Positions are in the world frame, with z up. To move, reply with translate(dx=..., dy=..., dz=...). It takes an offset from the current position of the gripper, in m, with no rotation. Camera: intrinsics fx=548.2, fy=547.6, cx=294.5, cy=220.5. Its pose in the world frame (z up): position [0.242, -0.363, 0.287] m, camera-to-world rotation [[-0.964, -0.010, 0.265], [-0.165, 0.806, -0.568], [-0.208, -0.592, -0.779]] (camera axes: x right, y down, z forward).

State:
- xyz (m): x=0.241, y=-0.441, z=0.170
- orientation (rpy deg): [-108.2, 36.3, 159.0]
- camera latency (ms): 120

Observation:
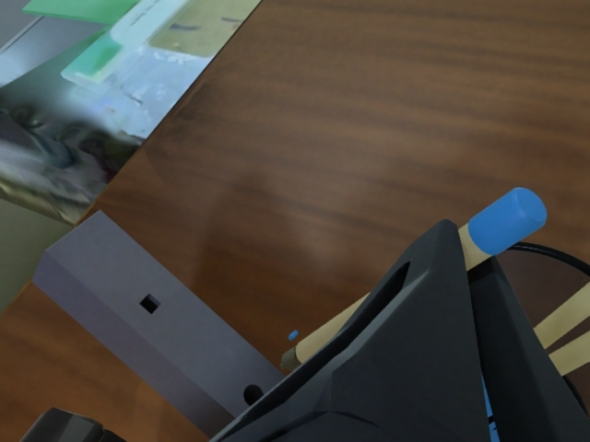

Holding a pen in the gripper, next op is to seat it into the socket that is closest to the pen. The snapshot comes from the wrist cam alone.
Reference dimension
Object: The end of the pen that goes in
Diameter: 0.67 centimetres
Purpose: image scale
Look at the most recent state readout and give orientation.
[-108.2, 36.3, 159.0]

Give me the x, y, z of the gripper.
x=0.241, y=-0.441, z=0.170

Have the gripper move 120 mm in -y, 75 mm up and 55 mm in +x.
translate(dx=0.055, dy=-0.120, dz=0.075)

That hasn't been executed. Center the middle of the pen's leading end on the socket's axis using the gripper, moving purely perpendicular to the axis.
translate(dx=0.000, dy=0.005, dz=0.001)
